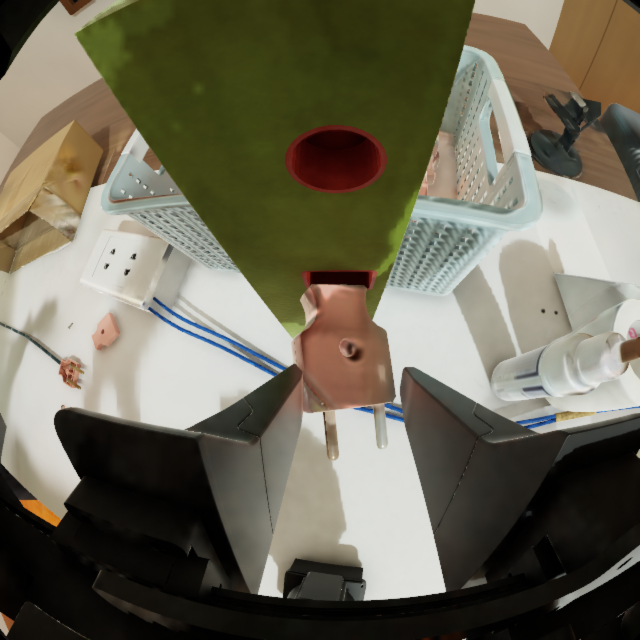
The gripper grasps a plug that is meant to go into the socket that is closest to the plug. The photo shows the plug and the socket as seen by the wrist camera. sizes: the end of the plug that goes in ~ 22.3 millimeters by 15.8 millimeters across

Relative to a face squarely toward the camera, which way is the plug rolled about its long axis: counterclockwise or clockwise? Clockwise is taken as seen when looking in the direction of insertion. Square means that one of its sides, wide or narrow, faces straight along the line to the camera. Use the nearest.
clockwise
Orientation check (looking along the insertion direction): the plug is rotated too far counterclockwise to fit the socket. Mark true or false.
False
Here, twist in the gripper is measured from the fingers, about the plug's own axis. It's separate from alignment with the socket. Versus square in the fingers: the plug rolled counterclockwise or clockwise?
clockwise
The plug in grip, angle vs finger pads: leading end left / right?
left
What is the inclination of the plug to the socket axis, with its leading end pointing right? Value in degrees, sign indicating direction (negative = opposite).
-7
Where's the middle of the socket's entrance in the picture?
[339, 280]
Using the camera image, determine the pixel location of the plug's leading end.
[332, 290]
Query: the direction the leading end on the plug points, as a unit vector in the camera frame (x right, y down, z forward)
[-0.11, -0.96, 0.26]
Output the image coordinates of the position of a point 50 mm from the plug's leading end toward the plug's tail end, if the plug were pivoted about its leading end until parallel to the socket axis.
[331, 431]
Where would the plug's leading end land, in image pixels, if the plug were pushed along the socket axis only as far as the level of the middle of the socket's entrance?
[332, 281]
